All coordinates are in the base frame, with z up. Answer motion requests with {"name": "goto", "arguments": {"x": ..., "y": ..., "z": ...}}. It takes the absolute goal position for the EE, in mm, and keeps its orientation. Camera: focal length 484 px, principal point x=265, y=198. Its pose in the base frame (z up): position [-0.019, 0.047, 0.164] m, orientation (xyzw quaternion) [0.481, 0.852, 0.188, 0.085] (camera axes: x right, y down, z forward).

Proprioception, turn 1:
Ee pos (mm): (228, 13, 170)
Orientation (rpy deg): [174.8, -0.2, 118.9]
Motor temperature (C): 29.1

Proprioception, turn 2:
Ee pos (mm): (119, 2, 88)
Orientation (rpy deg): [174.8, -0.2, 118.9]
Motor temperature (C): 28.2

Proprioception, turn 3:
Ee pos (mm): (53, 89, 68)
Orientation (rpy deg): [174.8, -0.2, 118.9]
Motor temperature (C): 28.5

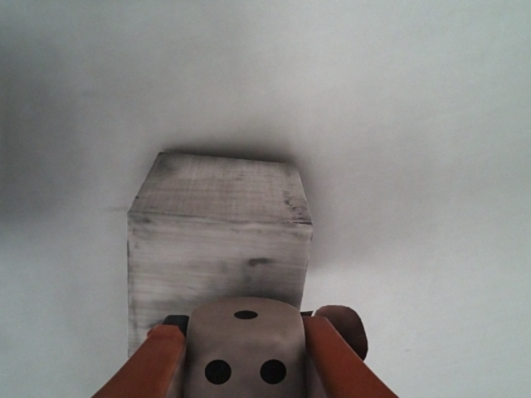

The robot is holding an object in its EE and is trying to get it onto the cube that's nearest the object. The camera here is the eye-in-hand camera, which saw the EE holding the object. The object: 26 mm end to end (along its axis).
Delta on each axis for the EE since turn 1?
(-175, 76, -102)

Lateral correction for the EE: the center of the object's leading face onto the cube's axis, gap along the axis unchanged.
{"name": "goto", "arguments": {"x": 50, "y": 78, "z": 68}}
